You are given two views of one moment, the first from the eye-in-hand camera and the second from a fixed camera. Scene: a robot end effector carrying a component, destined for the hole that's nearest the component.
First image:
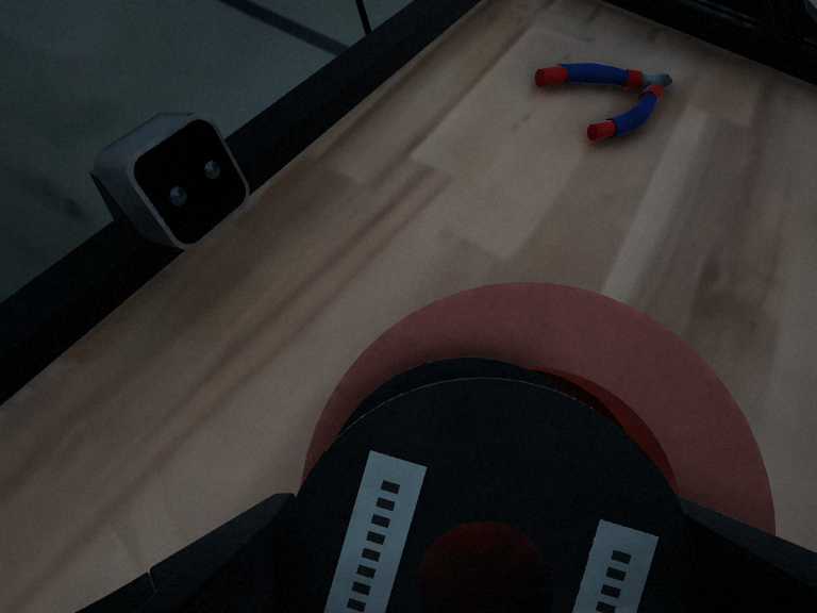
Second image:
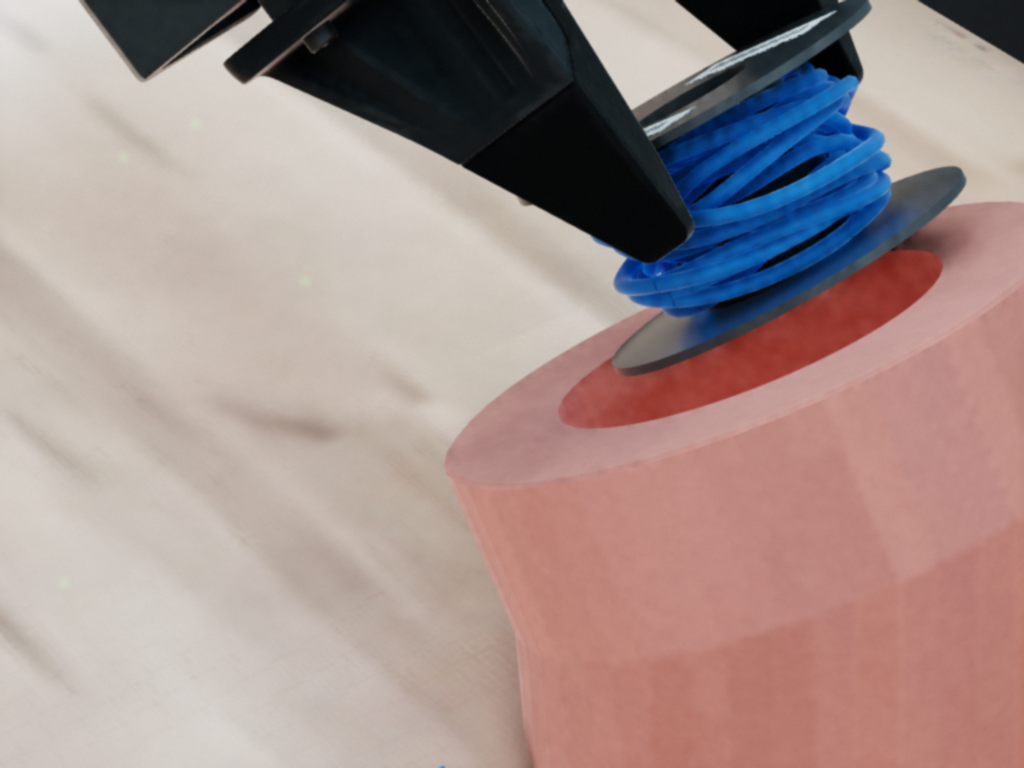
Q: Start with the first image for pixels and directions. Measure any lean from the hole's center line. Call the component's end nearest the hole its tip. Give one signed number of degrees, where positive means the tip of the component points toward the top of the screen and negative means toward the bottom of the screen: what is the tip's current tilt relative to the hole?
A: 8
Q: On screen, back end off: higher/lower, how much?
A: Lower, 8°
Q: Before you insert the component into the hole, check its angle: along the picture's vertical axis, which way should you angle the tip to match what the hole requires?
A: Down
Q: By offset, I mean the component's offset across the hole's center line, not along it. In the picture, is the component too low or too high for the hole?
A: It's too high in the picture.
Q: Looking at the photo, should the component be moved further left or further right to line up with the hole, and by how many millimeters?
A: Further right, 15.7 mm
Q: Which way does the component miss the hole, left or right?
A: left
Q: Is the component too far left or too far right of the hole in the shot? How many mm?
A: Left, 15.7 mm
